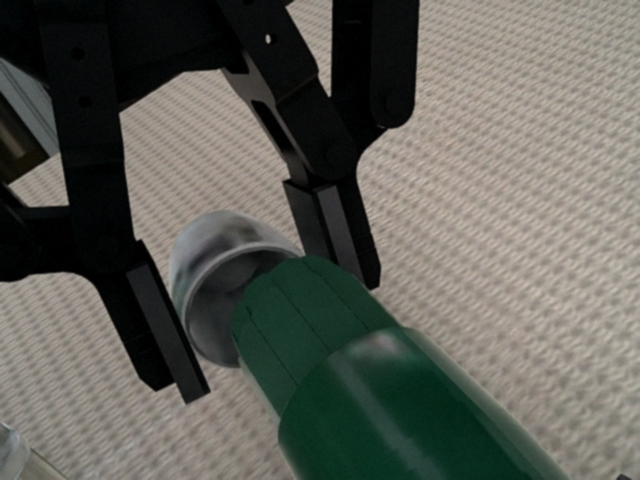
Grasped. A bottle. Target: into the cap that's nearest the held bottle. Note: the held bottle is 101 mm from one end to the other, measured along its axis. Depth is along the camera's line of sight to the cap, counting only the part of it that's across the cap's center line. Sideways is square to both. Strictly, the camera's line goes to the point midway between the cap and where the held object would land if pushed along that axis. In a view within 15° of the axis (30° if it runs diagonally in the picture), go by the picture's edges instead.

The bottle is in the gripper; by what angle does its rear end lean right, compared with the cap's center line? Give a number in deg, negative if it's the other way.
1.5
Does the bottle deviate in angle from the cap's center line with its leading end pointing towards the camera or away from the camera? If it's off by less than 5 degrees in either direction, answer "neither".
towards
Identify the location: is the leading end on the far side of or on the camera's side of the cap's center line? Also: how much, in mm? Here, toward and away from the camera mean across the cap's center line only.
9.8 mm to the camera's side
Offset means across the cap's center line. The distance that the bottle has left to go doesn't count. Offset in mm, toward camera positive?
9.8 mm
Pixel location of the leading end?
(289, 308)
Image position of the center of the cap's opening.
(254, 309)
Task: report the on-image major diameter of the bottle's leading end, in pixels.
131
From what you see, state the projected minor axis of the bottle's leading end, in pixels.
88
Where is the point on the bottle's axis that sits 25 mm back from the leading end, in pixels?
(344, 380)
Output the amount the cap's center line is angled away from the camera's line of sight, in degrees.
36.5
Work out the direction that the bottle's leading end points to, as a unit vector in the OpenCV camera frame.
[-0.48, -0.51, 0.71]
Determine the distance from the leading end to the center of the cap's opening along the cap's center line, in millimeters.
20.9
